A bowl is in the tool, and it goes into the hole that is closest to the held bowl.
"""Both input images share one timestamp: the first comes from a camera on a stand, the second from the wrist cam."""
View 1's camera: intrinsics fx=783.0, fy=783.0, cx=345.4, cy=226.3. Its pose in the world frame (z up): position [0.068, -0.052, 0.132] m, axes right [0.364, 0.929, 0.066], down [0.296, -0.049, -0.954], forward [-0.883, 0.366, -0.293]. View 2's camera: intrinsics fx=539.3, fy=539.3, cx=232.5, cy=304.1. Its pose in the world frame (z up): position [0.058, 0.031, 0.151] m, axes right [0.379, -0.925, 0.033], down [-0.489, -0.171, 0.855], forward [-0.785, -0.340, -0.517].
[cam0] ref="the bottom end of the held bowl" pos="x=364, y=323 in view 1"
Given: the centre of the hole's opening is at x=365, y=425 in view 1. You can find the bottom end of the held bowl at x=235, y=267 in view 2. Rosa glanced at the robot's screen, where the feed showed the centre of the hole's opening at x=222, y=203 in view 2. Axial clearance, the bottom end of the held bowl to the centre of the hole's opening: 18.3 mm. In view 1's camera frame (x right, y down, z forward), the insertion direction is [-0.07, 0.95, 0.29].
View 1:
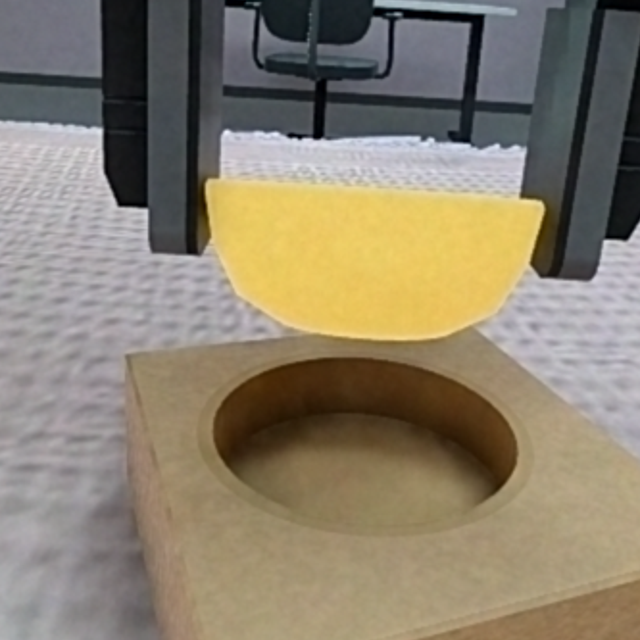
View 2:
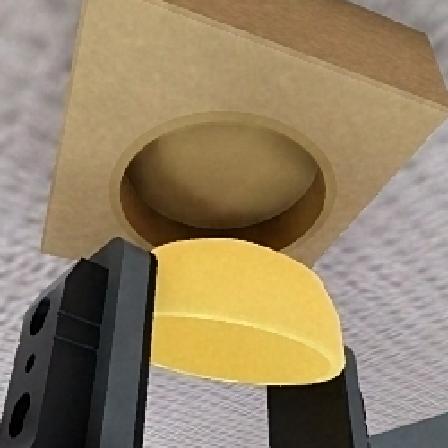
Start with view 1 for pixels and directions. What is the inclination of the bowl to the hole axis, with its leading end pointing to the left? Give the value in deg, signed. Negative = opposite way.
-1

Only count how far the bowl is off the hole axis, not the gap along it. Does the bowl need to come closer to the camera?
No.

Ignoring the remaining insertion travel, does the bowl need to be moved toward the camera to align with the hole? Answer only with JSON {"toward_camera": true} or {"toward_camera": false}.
{"toward_camera": false}

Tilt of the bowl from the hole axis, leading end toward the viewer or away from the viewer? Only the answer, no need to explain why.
Toward

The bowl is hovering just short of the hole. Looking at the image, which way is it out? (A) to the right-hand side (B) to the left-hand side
B
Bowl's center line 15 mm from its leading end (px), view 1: x=371, y=223
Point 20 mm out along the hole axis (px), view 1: x=374, y=309
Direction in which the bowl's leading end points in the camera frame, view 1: [-0.07, 1.00, 0.04]
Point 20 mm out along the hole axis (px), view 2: x=225, y=274
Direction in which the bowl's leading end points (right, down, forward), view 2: [0.15, -0.93, 0.35]
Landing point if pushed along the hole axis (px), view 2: x=232, y=202
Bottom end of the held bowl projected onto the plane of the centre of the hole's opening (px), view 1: x=355, y=431

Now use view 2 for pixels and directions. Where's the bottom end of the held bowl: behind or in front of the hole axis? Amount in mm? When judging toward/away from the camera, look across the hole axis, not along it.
0 mm
